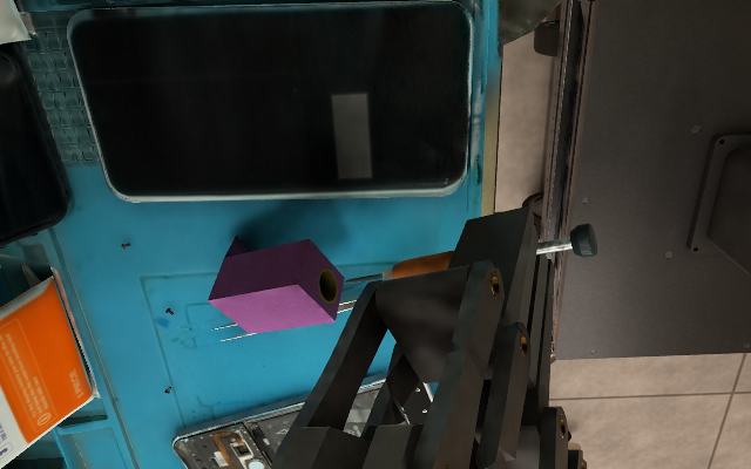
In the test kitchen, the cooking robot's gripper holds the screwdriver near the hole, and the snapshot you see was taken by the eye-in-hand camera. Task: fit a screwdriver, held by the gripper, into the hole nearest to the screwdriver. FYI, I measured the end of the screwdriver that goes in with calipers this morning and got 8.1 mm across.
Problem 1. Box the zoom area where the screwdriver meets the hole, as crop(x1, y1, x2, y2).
crop(280, 230, 400, 350)
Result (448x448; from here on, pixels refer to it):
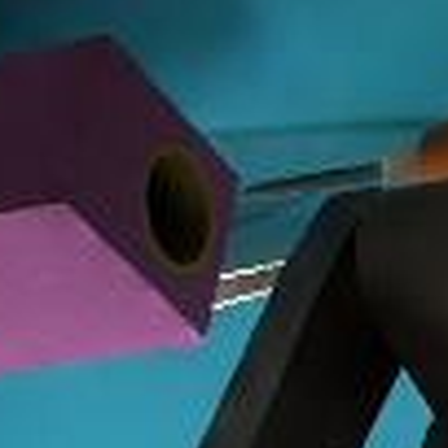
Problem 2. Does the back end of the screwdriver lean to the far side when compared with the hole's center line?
no
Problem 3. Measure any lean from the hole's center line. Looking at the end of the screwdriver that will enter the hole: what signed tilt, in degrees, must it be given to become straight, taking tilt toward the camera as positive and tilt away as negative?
6°
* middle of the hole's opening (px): [178, 208]
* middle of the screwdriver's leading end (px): [240, 194]
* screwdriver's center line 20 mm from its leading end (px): [391, 168]
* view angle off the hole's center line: 58°
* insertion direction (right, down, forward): [-0.88, 0.19, 0.44]
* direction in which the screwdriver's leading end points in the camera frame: [-0.83, 0.19, 0.53]
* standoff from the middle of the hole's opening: 8.3 mm
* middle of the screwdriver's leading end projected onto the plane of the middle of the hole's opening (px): [177, 205]
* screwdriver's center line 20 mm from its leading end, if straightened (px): [400, 166]
